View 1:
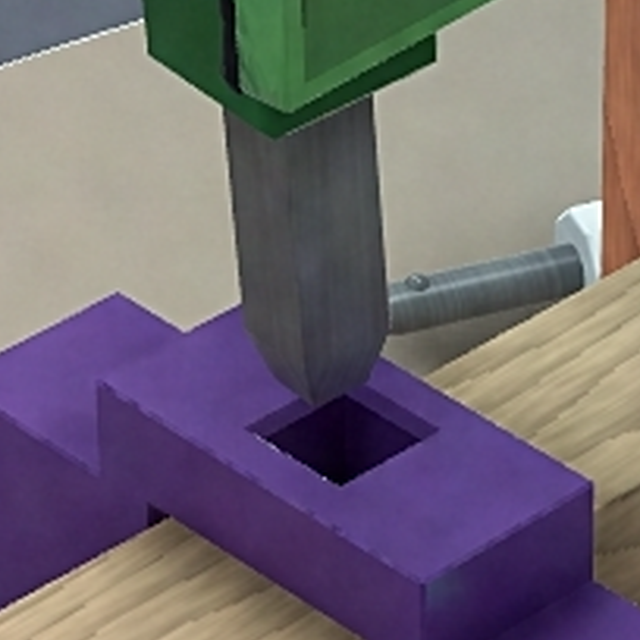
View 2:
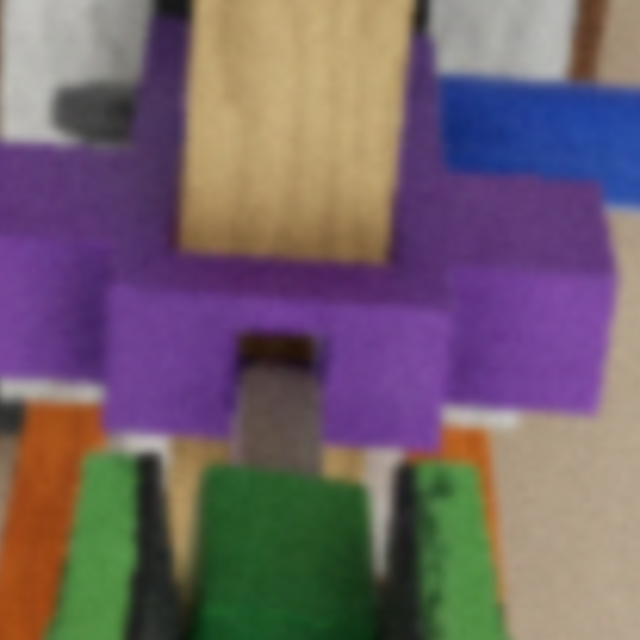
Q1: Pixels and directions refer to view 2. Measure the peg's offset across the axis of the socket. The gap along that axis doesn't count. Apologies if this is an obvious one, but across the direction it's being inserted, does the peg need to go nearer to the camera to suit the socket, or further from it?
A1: further
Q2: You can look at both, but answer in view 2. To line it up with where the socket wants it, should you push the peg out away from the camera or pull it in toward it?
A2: Push out
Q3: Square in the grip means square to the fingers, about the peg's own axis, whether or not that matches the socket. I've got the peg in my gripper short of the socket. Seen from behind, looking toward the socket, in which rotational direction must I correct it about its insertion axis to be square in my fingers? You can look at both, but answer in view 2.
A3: Counter-clockwise
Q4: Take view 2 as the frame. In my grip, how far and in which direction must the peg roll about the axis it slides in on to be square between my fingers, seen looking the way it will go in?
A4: 7° counterclockwise
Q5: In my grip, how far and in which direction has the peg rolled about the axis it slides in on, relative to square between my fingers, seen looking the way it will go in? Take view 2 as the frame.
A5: 7° clockwise
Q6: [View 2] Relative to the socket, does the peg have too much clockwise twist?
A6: Yes.
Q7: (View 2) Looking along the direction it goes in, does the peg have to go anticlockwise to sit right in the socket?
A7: Yes
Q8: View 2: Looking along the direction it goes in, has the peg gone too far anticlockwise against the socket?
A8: No
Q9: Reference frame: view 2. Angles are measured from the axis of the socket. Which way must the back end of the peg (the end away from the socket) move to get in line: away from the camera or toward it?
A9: Away from the camera
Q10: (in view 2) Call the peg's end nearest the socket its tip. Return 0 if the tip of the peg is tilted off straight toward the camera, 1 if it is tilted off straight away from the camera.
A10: 1
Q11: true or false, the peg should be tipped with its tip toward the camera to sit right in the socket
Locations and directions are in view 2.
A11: true
